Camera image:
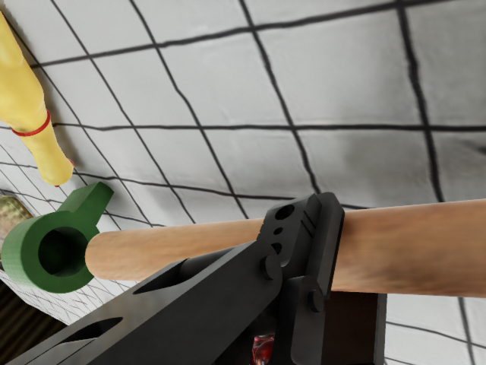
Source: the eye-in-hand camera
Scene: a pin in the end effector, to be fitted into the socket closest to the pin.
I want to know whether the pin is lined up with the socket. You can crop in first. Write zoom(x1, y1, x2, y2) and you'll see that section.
zoom(20, 105, 280, 365)
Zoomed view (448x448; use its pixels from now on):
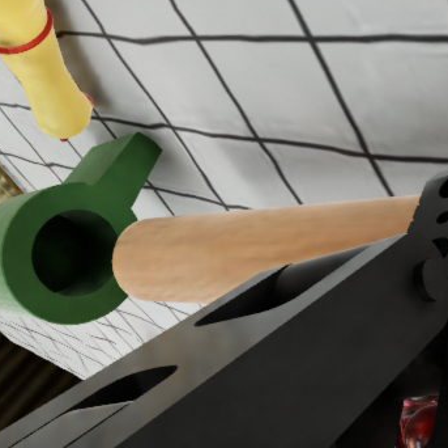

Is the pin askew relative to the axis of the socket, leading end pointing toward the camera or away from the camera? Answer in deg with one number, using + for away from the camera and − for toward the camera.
-7

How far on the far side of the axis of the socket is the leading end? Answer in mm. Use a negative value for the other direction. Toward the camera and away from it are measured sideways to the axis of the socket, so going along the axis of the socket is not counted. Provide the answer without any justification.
+12.8

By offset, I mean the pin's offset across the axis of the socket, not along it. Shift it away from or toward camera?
Toward

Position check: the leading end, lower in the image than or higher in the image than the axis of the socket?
Lower

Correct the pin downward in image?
No

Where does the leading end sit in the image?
[148, 259]

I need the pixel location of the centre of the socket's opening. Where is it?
[77, 252]

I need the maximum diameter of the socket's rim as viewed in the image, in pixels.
90

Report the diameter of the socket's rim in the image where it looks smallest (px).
85

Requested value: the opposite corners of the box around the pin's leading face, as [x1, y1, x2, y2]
[110, 218, 184, 300]

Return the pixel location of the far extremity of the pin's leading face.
[184, 257]

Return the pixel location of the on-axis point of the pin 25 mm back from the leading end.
[190, 258]

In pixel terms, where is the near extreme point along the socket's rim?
[31, 253]

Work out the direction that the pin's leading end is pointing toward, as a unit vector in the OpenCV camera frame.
[-0.71, 0.12, 0.70]

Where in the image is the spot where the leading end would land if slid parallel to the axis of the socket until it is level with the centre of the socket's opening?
[114, 259]

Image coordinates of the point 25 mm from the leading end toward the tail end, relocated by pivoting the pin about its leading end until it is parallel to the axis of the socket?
[181, 258]
